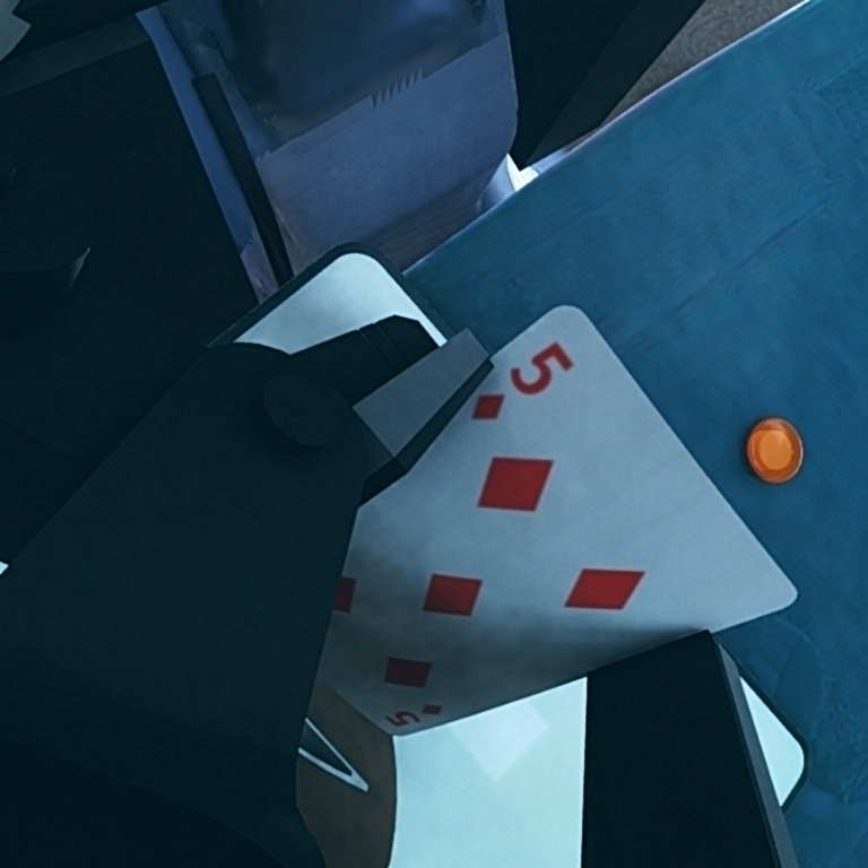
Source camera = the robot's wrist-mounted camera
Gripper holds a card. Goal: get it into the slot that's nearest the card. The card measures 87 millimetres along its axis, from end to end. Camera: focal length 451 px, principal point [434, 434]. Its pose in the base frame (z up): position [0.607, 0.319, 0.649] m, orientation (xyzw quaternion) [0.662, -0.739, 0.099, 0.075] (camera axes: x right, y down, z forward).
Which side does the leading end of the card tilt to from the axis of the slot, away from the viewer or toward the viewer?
away
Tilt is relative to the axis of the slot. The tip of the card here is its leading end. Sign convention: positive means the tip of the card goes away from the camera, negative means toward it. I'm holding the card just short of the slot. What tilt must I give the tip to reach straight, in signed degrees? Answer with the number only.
-17.4
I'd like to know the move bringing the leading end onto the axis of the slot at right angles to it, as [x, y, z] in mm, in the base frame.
[1.5, 4.1, 6.4]
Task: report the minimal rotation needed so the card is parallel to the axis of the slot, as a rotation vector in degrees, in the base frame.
[15, 9, -1]
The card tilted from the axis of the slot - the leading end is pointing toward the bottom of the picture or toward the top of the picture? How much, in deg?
5.2 deg up
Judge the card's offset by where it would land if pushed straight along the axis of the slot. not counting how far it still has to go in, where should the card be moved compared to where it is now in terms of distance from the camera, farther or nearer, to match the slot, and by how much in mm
nearer, 7.7 mm
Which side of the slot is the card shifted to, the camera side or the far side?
The far side, 7.7 mm.
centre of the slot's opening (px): [257, 691]
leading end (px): [311, 658]
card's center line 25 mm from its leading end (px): [385, 620]
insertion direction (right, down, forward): [-0.78, 0.60, 0.17]
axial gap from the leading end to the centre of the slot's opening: 9.1 mm
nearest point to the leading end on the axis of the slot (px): [289, 668]
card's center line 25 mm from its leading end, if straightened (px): [397, 597]
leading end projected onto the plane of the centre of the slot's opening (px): [281, 678]
